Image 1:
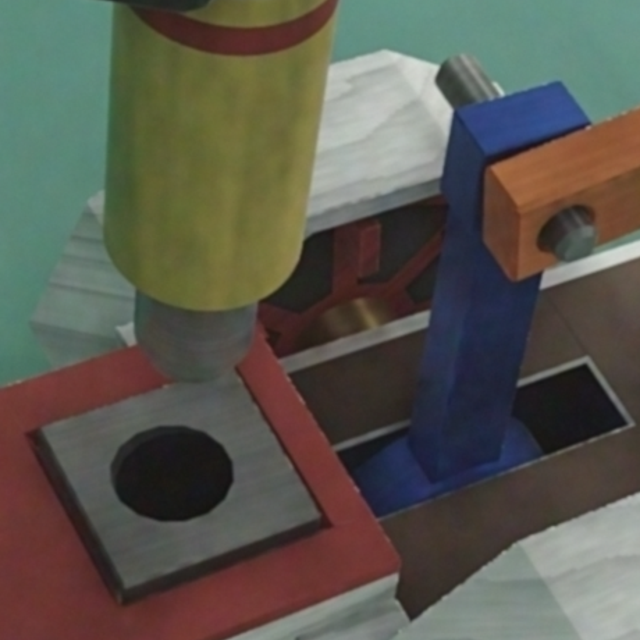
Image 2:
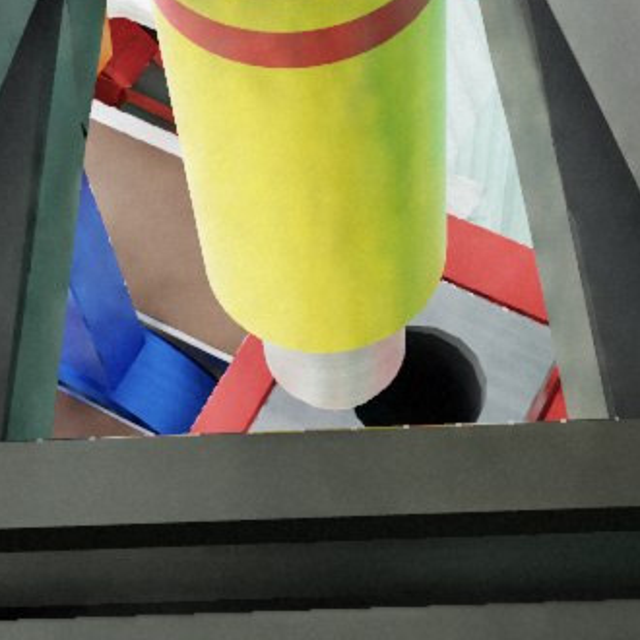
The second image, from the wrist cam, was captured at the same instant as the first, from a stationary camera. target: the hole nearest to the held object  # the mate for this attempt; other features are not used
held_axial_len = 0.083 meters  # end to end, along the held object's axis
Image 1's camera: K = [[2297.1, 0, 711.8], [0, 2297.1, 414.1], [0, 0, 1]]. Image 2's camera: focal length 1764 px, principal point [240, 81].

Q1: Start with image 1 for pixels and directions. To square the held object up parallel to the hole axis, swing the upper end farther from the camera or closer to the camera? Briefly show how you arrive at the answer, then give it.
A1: If it were straight, the held object would be seen about 39° from end-on
It's seen about 36° from end-on
Its upper end leans 39 - 36 = 3° closer to the camera, so its bottom points farther from the camera
Answer: farther
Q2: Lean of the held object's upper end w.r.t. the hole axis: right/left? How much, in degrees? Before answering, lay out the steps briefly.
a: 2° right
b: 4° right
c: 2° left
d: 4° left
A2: Bottom at [192, 344]
50 mm back along its center line: [220, 57]
If it were straight, that would be at [207, 41]
The difference has a component of 14.3 px right
At about 9.94 px/mm, that's 14.3 / 9.94 = 1.4 mm
Its upper end leans asin(1.4 / 50) = 2° that way, so its bottom points left
Answer: a
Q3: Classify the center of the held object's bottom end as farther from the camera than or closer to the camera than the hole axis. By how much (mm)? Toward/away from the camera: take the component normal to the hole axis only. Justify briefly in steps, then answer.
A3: Image 1: bottom at [192, 344], hole at [172, 473]
Image 2: bottom at [336, 357], hole at [417, 386]
Let g be the gap along the axis, d the offset away from image 1's camera, and s the offset to the right in image 1
s ≈ 1.7 mm
In image 1 it looks 15.5 mm out along the axis: 0.58 g + 0.81 d = 15.5
In image 2 it looks 3.3 mm out along the axis: 0.42 g - 0.5 d + 0.76 s = 3.3
Solving: g = 14.9 mm, d = 8.5 mm
Answer: farther, 8.5 mm
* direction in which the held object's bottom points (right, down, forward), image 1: [-0.24, 0.57, 0.79]
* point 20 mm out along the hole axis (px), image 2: [411, 301]
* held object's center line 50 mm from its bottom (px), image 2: [304, 50]
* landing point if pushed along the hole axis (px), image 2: [345, 418]
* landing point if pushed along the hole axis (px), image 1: [188, 419]
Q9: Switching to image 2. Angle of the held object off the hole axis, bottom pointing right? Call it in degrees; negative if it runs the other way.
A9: -1
